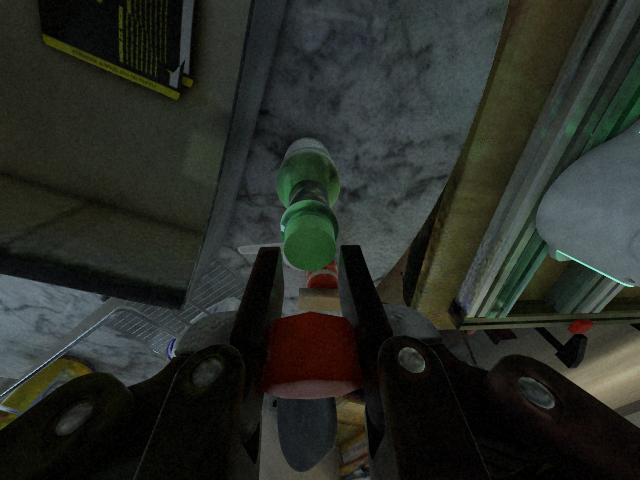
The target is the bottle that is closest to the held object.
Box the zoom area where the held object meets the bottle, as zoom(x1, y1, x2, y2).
zoom(130, 190, 410, 470)
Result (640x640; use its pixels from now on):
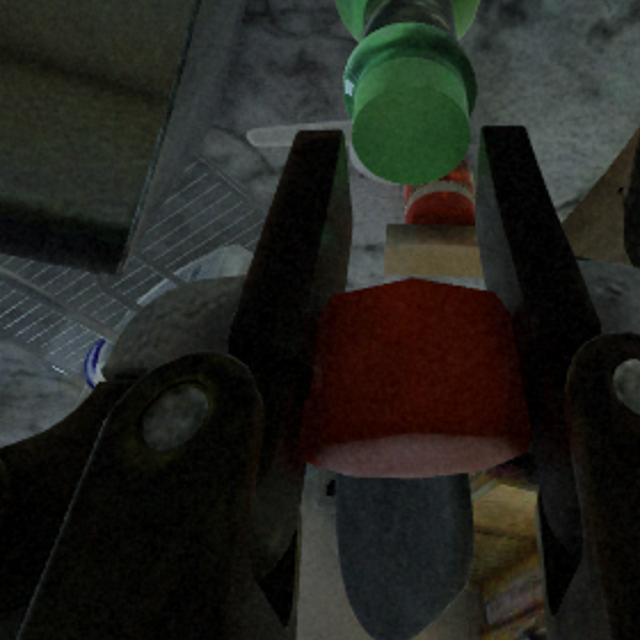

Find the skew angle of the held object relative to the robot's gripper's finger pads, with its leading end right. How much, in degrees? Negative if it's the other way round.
0

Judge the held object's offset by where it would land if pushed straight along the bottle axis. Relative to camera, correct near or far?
Near

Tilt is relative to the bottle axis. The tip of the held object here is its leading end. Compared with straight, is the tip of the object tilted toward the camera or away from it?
The tip is tilted 15° toward the camera.

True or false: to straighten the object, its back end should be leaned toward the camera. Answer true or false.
true
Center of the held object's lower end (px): [415, 325]
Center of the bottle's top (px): [411, 138]
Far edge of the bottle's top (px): [412, 186]
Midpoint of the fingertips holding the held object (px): [412, 174]
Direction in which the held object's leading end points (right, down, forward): [-0.04, -0.72, 0.69]
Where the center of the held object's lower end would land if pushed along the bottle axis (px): [410, 145]
